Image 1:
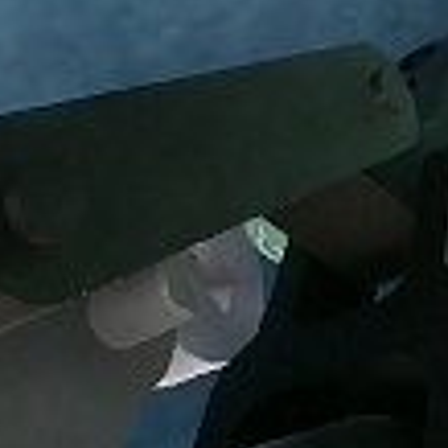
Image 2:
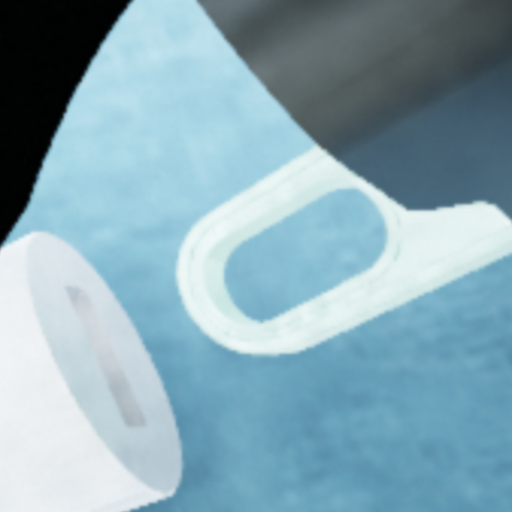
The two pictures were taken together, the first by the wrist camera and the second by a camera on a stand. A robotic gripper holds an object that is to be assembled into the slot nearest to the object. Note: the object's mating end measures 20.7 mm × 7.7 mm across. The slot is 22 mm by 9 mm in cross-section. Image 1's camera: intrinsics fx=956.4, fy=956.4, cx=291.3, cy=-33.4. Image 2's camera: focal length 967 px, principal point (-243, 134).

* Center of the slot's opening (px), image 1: (201, 256)
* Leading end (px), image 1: (259, 231)
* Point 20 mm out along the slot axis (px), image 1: (281, 222)
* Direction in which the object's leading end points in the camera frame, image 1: [-0.73, 0.40, 0.55]
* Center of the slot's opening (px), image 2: (105, 354)
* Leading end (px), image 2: (197, 311)
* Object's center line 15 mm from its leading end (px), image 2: (293, 259)
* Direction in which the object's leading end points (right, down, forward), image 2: [-0.59, 0.56, 0.58]
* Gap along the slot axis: 14.9 mm
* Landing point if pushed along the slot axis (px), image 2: (104, 352)
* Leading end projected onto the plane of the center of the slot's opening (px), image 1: (199, 255)
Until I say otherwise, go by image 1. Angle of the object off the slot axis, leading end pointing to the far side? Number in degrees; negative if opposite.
+9.7
